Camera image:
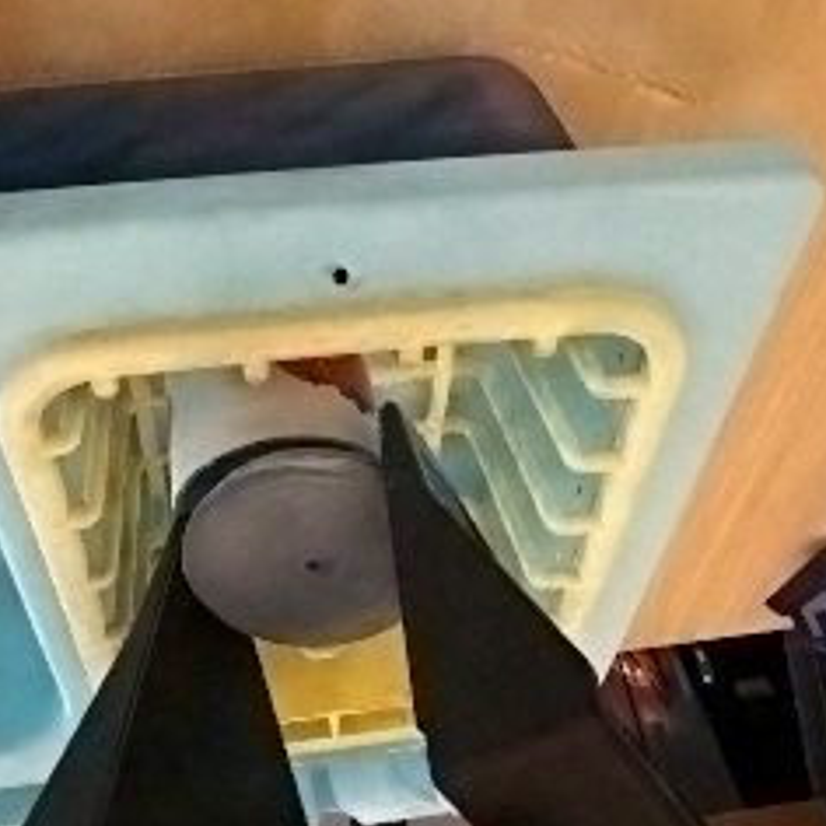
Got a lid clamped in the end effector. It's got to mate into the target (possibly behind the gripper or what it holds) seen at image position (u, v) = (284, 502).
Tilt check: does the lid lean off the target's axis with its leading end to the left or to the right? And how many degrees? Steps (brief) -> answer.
Leading end at (312, 533)
10 mm back along its center line: (312, 575)
If it were straight, that would be at (320, 582)
The difference has a component of 6.8 px to the left
At about 5.73 px/mm, that's 6.8 / 5.73 = 1.2 mm
Its back end leans asin(1.2 / 10) = 7° that way, so its leading end points to the right
Final answer: Right, 7°
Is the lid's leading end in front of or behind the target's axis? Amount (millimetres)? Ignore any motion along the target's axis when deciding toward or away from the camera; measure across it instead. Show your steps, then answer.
Leading end at (312, 533), target at (284, 502)
Gap along the axis ≈ 14.5 mm
Pushed straight in, it lands at (301, 468)
Its miss has a component of 31.0 px toward the viewer
Scale that way ≈ 2.93 px/mm
Offset = 31.0 / 2.93 = 10.6 mm
Final answer: In front, 10.6 mm
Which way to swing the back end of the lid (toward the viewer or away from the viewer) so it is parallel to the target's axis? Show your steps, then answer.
If it were straight, the lid would be seen about 58° from end-on
It's seen about 46° from end-on
Its back end leans 58 - 46 = 12° toward the viewer, so its leading end points away from the viewer
Final answer: Away
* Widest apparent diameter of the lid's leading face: 226 px
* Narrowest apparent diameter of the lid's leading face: 162 px
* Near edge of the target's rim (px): (273, 438)
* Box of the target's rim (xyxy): [180, 437, 388, 558]
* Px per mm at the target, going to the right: 5.0
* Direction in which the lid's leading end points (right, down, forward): [0.00, -0.53, 0.85]
